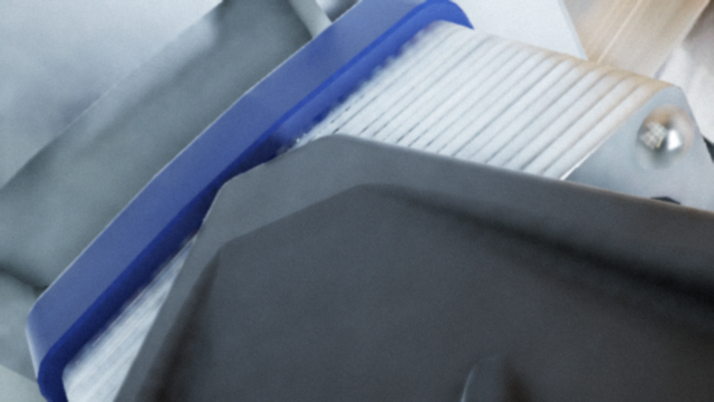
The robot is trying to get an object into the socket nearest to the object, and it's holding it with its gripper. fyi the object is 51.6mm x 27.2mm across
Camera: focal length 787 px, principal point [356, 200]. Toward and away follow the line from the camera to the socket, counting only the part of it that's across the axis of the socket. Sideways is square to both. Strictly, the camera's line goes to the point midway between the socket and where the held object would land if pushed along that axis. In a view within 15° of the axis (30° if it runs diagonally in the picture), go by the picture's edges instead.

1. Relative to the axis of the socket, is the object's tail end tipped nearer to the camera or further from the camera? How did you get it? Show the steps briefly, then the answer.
Leading end at [274, 215]
10 mm back along its center line: [312, 251]
If it were straight, that would be at [312, 268]
The difference has a component of 12.6 px nearer to the camera
At about 7.31 px/mm, that's 12.6 / 7.31 = 1.7 mm
Its tail end leans asin(1.7 / 10) = 10° that way, so its leading end points further from the camera
So: nearer
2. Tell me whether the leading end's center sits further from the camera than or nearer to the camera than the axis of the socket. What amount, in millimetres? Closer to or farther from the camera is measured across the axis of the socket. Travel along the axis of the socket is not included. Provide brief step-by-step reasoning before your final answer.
Leading end at [274, 215], socket at [166, 199]
Gap along the axis ≈ 7.1 mm
Pushed straight in, it lands at [251, 183]
Its miss has a component of 30.0 px further from the camera
Scale that way ≈ 7.24 px/mm
Offset = 30.0 / 7.24 = 4.1 mm
So: further, 4.1 mm
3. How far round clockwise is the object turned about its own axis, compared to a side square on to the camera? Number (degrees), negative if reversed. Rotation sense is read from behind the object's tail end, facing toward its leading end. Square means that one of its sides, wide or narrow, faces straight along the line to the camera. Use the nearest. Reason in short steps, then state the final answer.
Across its leading end, its midline runs from [96, 384] to [440, 58]
Square to the camera, that would run from [107, 391] to [433, 48]
So it's rolled about 3° clockwise
So: 3
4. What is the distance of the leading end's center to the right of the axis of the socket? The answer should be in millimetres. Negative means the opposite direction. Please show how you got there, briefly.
Leading end at [274, 215], socket at [166, 199]
Gap along the axis ≈ 7.1 mm
Pushed straight in, it lands at [251, 183]
Its miss has a component of 81.1 px to the right
Scale that way ≈ 8.98 px/mm
Offset = 81.1 / 8.98 = 9.0 mm
So: 9.0
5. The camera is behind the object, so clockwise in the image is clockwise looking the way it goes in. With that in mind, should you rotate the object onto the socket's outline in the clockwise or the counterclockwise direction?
Rotate it in the counterclockwise direction.
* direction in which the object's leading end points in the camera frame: [-0.46, -0.34, 0.82]
